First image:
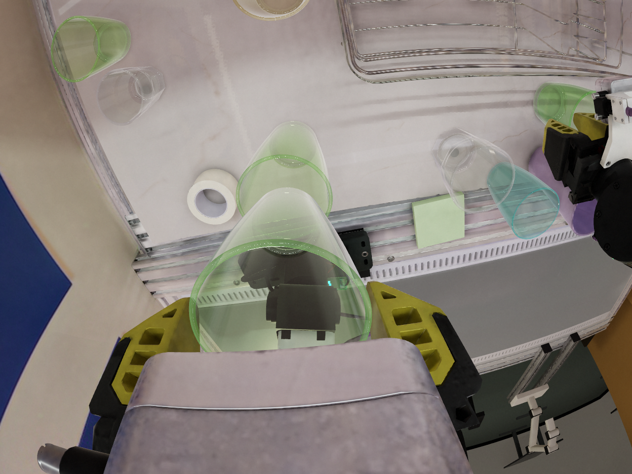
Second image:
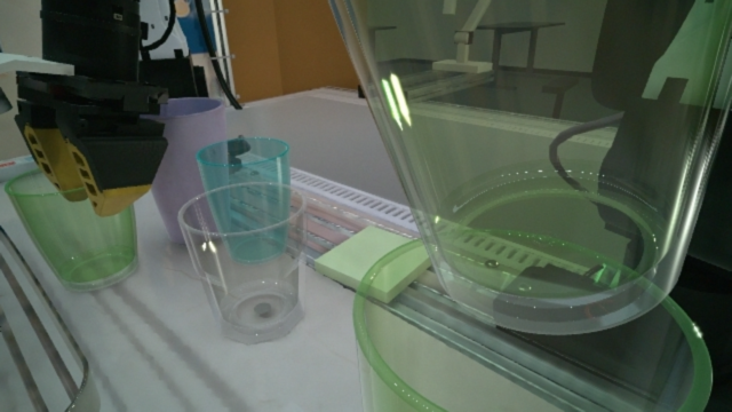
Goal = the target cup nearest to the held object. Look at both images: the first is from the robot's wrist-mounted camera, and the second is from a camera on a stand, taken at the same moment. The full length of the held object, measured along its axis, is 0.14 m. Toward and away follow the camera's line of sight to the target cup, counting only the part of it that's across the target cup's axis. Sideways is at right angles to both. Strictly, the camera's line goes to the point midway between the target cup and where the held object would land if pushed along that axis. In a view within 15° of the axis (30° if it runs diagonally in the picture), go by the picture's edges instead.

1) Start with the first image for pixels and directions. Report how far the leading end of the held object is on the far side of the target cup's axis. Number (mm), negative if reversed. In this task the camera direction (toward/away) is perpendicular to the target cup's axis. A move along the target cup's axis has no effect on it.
14.3
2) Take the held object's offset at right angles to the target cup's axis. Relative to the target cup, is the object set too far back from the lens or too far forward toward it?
Too far back from the lens, 14.3 mm.
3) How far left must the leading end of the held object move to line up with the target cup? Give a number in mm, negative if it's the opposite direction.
5.3
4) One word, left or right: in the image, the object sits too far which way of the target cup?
right
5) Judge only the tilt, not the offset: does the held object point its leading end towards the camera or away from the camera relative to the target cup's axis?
away
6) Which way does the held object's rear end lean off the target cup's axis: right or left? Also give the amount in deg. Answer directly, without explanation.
1° right
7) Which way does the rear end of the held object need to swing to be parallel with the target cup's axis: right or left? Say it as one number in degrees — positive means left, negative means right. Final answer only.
1
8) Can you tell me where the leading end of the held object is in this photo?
[287, 221]
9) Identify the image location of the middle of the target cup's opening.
[283, 200]
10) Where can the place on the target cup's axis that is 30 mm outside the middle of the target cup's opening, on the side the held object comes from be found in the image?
[280, 220]
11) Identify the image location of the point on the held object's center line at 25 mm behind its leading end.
[286, 232]
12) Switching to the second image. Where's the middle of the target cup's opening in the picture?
[514, 303]
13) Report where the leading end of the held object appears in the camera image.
[545, 249]
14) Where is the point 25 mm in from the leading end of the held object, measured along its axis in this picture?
[538, 169]
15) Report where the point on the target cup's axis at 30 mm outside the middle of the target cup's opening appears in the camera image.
[529, 196]
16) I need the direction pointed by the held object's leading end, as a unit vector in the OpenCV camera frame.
[0.27, 0.83, 0.50]
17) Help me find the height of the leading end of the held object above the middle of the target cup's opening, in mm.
9.3
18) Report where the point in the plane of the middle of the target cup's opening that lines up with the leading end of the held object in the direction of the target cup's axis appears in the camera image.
[540, 278]
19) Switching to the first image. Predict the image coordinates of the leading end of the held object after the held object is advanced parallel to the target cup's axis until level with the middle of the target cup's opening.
[287, 215]
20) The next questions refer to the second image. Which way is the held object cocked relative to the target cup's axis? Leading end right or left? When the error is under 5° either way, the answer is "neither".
right
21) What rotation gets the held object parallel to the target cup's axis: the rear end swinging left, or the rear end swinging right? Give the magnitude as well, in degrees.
11° right
